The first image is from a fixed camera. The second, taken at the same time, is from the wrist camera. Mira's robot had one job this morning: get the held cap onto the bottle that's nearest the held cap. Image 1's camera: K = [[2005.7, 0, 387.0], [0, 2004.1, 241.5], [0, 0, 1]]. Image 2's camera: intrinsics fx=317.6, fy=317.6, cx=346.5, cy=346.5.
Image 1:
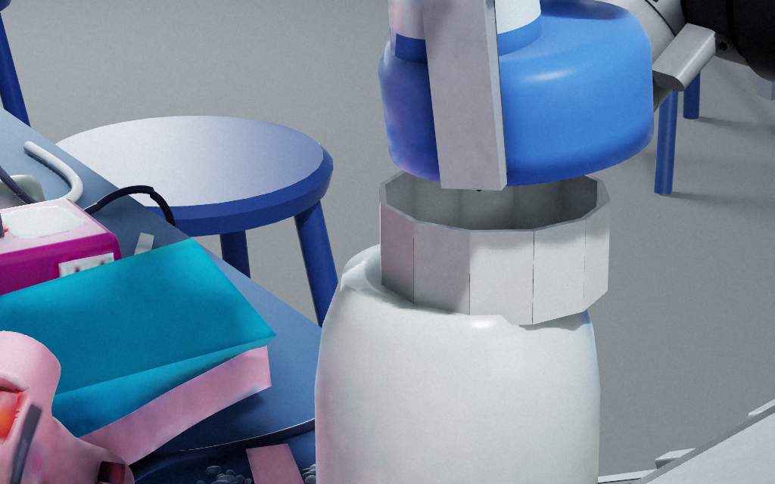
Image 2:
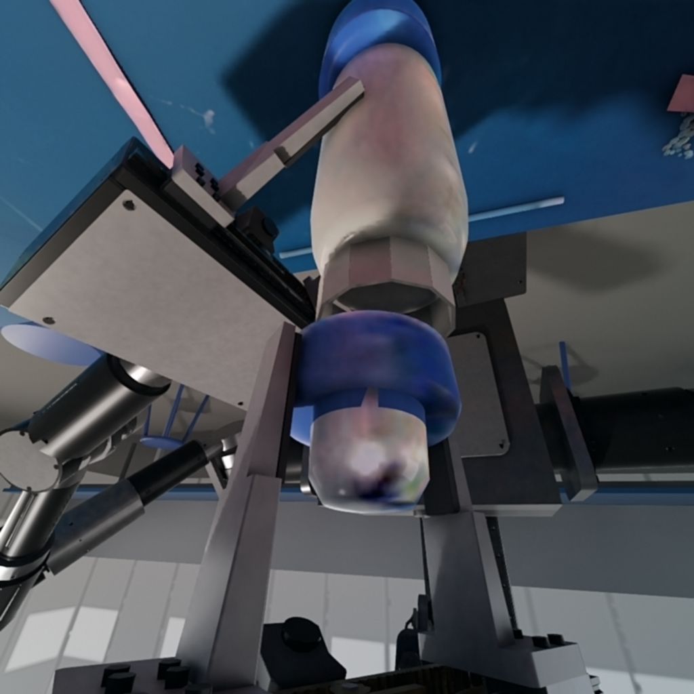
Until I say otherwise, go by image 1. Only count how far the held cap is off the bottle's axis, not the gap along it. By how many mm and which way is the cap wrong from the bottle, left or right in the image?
6.2 mm right
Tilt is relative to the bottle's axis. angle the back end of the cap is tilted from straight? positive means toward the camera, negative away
+2°
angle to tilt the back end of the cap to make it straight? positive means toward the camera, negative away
-2°
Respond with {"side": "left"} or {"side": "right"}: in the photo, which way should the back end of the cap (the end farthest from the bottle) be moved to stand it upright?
{"side": "right"}
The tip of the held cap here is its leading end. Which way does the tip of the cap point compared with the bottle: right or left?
Right
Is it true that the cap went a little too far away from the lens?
No
